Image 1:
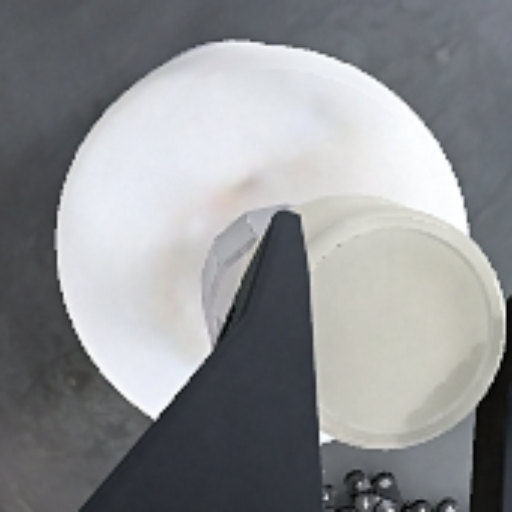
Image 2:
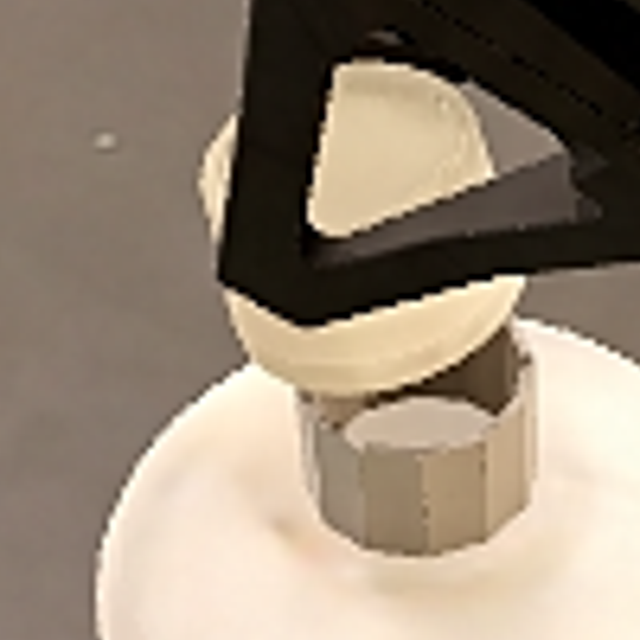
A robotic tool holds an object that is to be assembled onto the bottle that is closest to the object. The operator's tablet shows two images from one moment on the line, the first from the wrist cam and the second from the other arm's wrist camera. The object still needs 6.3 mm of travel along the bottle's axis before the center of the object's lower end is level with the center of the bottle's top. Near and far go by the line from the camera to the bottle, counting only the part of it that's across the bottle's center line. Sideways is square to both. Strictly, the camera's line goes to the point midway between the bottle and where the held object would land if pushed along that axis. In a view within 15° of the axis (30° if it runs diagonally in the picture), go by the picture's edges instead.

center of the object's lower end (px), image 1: (349, 308)
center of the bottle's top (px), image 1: (294, 314)
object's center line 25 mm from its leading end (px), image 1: (392, 333)
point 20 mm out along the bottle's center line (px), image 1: (311, 354)
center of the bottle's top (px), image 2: (414, 368)
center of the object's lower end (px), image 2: (382, 292)
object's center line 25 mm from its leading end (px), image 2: (339, 152)
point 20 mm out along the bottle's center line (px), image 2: (407, 261)
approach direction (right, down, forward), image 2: [-0.03, 0.64, 0.77]
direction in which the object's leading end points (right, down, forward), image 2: [0.14, 0.65, 0.75]
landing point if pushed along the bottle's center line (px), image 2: (384, 325)
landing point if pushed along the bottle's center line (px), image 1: (343, 297)
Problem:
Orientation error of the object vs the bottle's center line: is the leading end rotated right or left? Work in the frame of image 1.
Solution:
left
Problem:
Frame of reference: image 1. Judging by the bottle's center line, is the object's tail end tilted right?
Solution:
yes
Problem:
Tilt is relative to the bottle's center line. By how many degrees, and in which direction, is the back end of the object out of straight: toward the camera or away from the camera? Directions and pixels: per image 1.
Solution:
7°, toward the camera
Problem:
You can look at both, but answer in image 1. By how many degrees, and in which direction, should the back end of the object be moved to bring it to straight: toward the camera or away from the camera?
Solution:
7°, away from the camera
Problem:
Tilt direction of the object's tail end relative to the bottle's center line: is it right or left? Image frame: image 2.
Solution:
left
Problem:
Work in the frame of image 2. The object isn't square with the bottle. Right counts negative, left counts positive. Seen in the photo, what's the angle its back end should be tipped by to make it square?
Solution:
-9°
